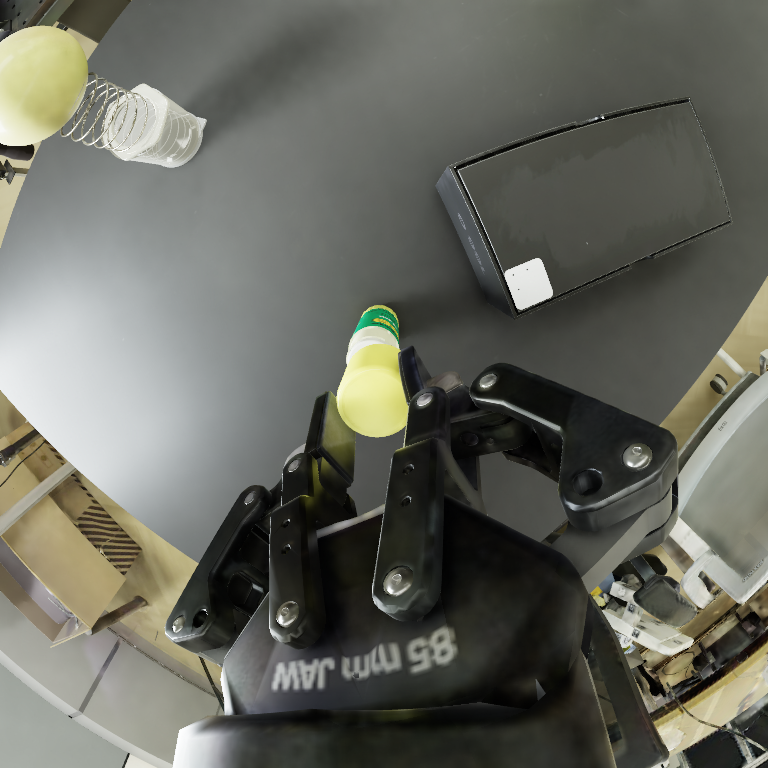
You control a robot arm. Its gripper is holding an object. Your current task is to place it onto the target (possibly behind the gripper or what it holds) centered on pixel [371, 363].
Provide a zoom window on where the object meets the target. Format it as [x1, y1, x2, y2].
[320, 310, 440, 430]
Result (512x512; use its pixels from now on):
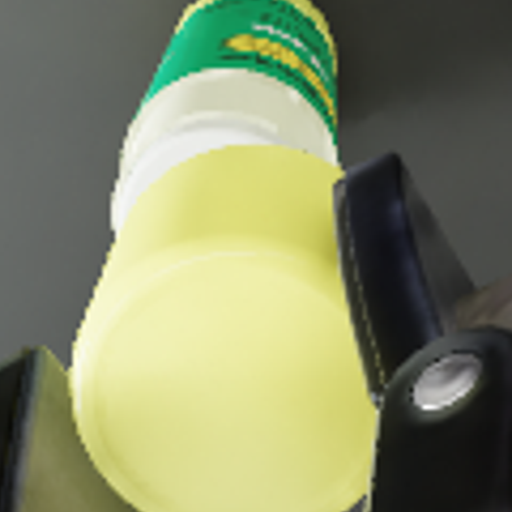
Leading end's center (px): (256, 283)
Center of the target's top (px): (218, 228)
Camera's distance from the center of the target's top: 20.5 cm
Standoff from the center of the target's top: 28.3 mm
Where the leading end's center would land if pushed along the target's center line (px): (265, 209)
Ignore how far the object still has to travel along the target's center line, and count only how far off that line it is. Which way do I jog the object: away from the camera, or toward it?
away
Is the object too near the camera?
Yes
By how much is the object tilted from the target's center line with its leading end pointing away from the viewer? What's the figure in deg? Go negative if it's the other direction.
-3
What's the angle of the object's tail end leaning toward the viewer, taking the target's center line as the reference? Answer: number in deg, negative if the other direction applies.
-3
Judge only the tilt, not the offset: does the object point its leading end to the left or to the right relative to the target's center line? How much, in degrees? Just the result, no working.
1° right
